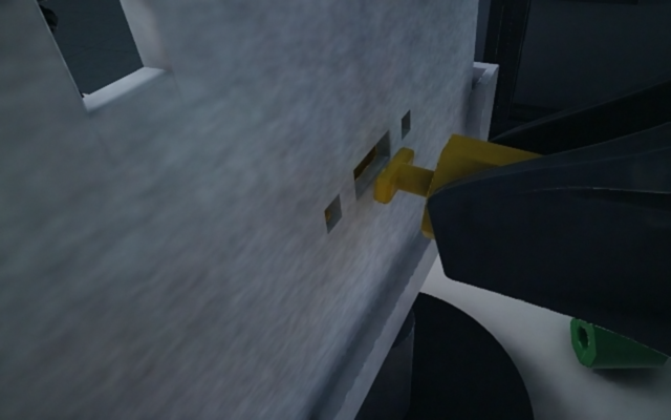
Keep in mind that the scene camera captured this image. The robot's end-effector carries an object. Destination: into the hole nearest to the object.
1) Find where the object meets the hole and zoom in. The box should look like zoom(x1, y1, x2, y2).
zoom(320, 90, 470, 240)
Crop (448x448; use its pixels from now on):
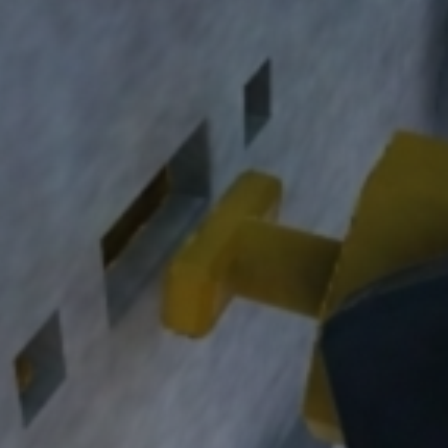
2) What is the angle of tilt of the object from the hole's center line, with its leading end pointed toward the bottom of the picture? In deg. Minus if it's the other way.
-4
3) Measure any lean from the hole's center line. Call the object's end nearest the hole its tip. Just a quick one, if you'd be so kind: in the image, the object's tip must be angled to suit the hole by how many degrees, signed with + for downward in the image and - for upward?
+4°
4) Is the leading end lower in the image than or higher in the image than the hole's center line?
lower
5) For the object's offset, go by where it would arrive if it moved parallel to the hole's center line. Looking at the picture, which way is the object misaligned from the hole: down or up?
Down
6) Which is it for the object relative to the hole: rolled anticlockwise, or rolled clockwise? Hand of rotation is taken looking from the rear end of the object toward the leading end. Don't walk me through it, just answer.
clockwise
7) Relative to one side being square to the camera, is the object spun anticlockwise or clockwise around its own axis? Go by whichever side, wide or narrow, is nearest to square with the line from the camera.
anticlockwise
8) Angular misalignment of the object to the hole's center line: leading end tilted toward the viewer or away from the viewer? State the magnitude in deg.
7° toward
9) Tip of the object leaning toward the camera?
Yes
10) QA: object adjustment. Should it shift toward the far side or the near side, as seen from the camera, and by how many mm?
Far side, 2.3 mm
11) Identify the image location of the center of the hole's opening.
[162, 219]
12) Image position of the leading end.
[200, 244]
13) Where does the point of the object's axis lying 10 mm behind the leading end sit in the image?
[310, 275]
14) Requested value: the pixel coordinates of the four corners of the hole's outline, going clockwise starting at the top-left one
[208, 120], [211, 201], [113, 326], [105, 241]
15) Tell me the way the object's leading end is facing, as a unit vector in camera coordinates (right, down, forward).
[-0.90, -0.29, 0.32]
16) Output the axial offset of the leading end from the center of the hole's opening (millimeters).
4.9
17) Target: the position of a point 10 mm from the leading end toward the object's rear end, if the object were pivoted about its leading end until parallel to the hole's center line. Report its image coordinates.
[309, 266]
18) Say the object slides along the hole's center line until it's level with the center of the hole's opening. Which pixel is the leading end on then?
[149, 234]
